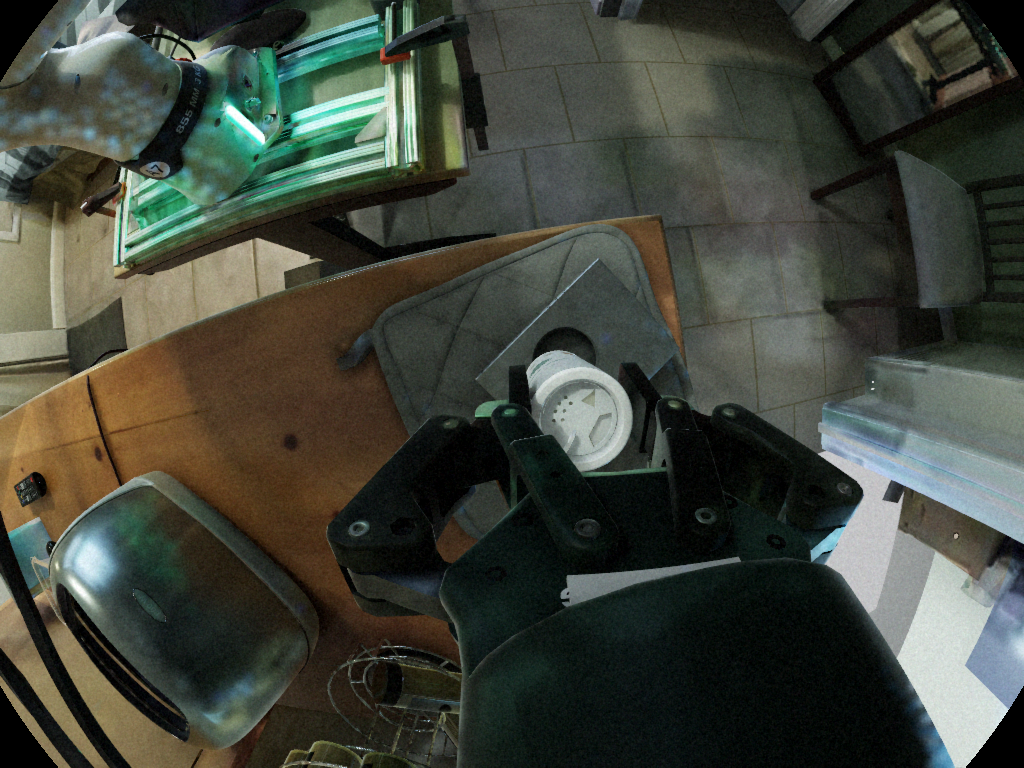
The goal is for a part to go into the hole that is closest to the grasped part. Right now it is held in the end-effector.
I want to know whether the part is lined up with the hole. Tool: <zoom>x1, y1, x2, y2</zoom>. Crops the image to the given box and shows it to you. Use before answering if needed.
<zoom>480, 280, 660, 460</zoom>
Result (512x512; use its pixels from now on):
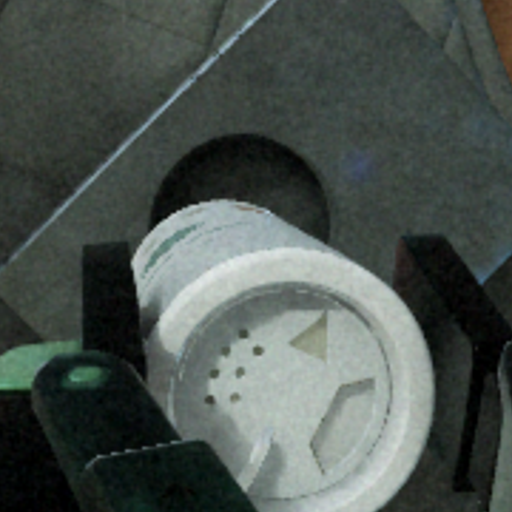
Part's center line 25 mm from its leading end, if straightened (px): (236, 318)
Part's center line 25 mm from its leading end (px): (235, 320)

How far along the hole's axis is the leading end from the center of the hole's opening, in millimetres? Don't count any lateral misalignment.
Can't tell exactly from nearly end-on: roughly 11 to 39 mm. A look from the side would settle it.

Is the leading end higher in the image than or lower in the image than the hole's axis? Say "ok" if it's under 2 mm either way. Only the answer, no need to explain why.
Lower

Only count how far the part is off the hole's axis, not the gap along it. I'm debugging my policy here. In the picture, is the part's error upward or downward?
Downward
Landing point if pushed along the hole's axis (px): (210, 279)

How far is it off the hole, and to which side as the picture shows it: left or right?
8.1 mm to the left

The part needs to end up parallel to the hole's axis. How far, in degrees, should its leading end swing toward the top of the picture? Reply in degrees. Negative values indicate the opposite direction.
-1
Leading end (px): (222, 298)
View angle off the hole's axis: 9 deg
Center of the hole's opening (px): (245, 230)
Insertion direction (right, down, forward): [0.01, -0.15, 0.99]
